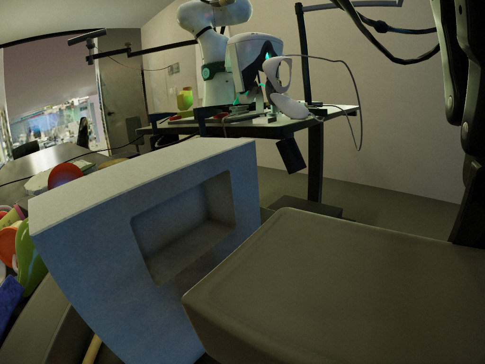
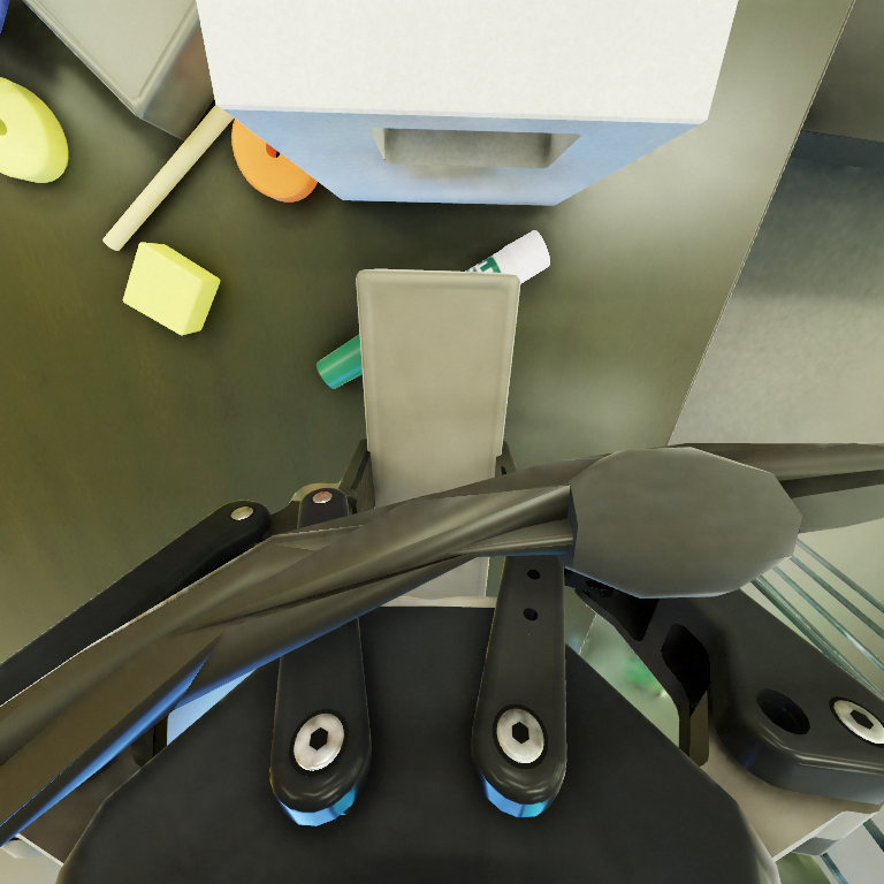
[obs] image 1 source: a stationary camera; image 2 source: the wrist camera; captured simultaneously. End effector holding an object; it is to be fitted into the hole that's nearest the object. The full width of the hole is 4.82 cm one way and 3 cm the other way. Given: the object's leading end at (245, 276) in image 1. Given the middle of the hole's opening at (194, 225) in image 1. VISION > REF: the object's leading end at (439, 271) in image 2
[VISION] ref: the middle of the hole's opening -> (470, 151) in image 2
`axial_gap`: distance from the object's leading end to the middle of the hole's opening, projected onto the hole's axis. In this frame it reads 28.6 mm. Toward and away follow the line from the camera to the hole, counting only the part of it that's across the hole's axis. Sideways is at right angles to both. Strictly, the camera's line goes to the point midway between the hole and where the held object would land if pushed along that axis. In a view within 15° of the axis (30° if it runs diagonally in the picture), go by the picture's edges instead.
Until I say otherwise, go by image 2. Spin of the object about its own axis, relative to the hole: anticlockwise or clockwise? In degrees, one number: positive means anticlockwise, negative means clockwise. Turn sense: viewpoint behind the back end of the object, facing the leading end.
+1.2
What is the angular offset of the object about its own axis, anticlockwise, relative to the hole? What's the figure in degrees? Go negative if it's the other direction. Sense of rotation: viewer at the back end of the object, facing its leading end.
+1.2
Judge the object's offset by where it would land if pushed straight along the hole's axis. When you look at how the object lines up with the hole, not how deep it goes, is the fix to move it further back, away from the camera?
No
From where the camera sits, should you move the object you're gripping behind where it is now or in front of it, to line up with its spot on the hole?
In front
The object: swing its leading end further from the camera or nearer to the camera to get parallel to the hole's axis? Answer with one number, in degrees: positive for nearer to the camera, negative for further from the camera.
-0.7
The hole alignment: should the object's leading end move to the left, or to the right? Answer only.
Right
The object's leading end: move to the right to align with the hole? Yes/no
Yes
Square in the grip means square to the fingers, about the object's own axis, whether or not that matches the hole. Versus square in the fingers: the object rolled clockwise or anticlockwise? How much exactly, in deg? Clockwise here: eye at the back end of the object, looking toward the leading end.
0.9° anticlockwise
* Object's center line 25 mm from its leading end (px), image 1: (324, 308)
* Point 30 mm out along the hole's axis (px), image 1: (262, 250)
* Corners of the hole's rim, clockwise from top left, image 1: (128, 218), (229, 168), (236, 228), (156, 289)
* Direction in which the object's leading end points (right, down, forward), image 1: [-0.80, -0.16, 0.57]
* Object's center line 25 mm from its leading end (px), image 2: (437, 353)
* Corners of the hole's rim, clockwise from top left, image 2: (368, 127), (583, 134), (546, 168), (385, 163)
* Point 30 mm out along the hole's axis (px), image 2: (465, 277)
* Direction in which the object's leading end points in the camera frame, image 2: [0.03, -0.90, -0.44]
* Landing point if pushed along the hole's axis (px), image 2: (440, 155)
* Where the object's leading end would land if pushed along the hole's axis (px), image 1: (182, 246)
